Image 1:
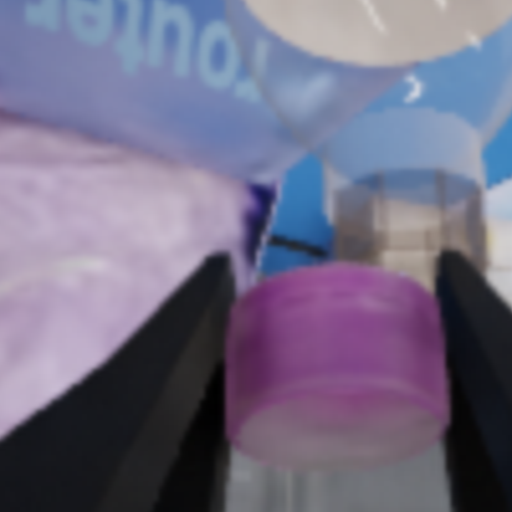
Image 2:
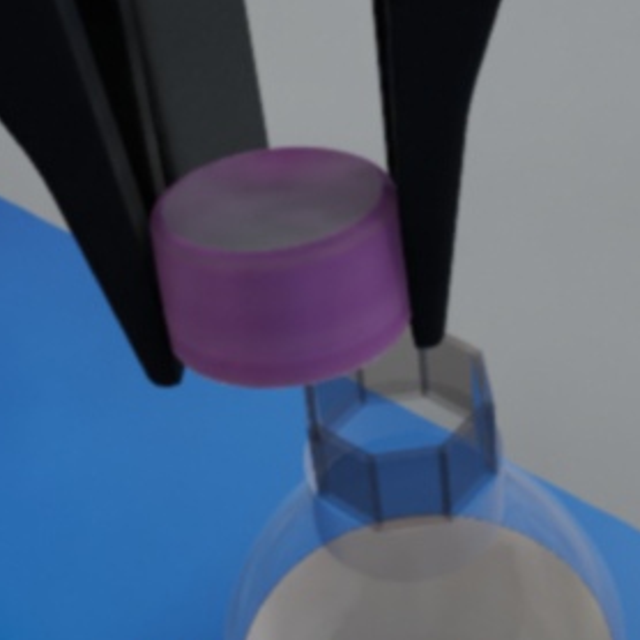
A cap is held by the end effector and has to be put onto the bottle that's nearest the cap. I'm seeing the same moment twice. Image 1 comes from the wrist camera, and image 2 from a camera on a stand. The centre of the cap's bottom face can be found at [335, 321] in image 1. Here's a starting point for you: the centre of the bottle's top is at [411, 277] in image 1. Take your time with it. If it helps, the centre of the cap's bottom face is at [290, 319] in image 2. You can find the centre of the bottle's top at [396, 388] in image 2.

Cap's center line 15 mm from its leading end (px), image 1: [338, 421]
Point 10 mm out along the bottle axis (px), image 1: [416, 339]
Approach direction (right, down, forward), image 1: [-0.06, -0.89, 0.45]
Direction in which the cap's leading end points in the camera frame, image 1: [-0.07, -0.79, 0.61]
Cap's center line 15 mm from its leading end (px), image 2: [274, 211]
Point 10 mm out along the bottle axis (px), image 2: [390, 330]
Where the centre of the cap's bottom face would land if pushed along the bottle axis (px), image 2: [299, 368]
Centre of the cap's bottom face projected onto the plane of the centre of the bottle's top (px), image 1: [333, 265]
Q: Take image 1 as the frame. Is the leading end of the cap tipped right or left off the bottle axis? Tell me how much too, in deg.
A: Left, 1°
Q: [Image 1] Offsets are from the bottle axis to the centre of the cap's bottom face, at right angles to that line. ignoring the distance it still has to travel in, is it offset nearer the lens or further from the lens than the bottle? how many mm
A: nearer the lens, 6 mm
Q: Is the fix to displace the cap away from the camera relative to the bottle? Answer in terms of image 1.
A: Yes
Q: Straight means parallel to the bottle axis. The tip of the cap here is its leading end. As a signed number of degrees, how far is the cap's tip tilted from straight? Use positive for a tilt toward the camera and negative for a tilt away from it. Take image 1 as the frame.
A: -11°
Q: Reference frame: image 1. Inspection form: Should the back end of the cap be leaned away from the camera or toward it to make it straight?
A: The back end should be leaned 11° away from the camera.
